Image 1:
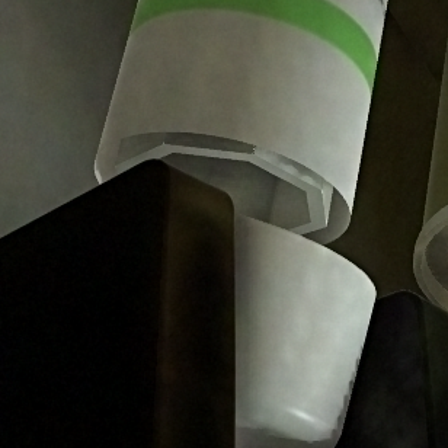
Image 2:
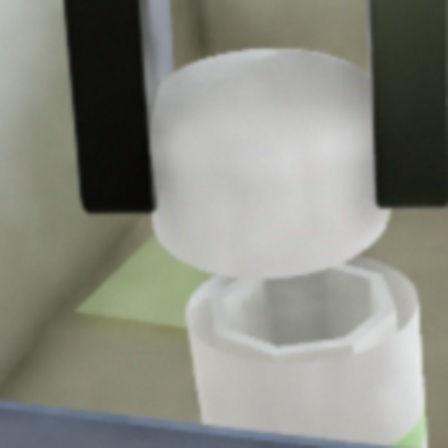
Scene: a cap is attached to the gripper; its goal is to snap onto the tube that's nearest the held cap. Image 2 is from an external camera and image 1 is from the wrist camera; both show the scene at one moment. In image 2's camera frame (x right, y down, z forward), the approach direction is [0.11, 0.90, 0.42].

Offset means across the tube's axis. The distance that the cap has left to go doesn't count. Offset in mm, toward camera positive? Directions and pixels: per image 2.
-6.1 mm
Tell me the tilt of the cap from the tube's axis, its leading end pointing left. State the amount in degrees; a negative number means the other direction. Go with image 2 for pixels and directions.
1
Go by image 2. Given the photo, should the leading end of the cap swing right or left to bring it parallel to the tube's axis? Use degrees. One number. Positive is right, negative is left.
1
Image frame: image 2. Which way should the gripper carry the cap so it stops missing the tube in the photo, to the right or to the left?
It should carry it to the right.
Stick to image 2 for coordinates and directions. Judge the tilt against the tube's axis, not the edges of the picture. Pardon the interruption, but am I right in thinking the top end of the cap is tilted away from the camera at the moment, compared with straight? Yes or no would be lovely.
No
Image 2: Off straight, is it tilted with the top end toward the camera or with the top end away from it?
Top toward
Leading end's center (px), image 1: [234, 255]
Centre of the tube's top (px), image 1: [222, 197]
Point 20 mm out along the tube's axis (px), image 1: [177, 415]
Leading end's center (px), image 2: [270, 212]
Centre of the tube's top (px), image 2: [300, 303]
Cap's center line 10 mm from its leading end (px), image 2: [263, 129]
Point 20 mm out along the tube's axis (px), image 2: [283, 121]
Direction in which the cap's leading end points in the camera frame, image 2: [0.10, 0.84, 0.54]
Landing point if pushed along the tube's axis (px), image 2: [277, 276]
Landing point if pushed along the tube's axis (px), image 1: [250, 172]
